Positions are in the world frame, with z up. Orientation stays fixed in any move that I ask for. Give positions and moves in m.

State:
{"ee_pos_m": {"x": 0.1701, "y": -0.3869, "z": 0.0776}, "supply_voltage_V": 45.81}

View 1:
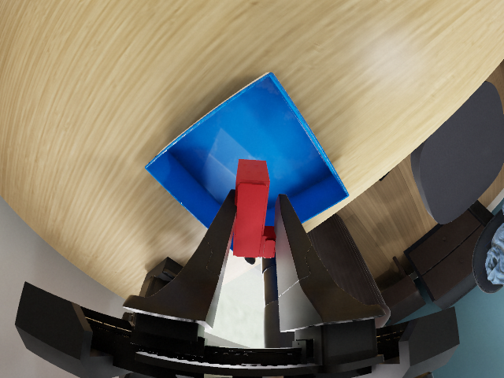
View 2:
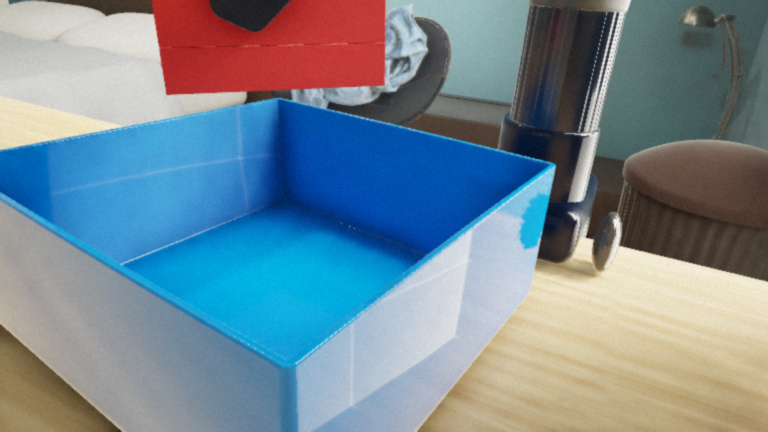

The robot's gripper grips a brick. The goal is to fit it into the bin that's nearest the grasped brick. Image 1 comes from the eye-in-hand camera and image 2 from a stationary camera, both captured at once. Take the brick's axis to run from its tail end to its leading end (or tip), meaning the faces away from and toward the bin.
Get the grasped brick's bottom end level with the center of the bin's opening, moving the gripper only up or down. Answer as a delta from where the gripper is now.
{"x": 0.0000, "y": 0.0000, "z": -0.0197}
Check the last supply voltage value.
45.81 V
